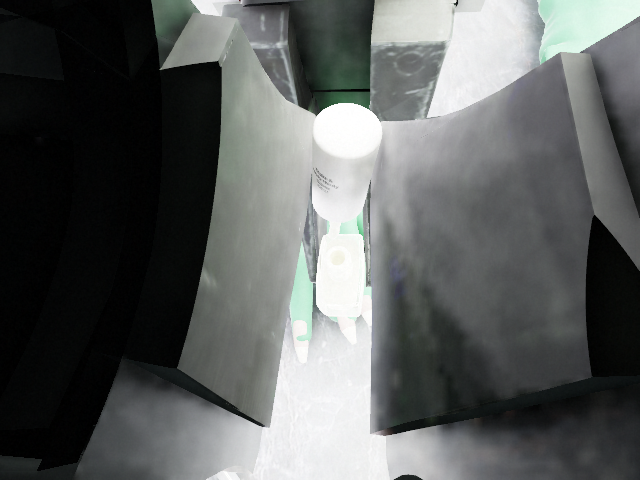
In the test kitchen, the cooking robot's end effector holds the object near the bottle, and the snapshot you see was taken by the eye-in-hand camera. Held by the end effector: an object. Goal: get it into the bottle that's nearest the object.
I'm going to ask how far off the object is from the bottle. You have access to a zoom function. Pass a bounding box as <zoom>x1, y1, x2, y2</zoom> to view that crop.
<zoom>280, 190, 390, 300</zoom>
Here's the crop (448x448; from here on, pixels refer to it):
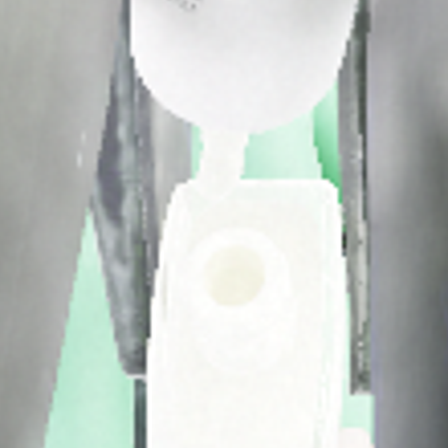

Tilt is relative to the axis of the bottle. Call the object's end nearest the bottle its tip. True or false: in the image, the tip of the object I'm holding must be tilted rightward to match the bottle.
True

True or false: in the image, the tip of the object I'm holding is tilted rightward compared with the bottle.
False

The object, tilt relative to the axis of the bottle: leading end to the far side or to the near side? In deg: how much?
Far side, 2°

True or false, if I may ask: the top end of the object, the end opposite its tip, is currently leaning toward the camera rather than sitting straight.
True

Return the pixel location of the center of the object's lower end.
(217,190)

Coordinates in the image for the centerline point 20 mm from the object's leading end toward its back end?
(231,84)

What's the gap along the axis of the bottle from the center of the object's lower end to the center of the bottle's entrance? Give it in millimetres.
21.4 mm

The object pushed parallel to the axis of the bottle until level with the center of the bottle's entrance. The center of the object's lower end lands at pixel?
(234,277)
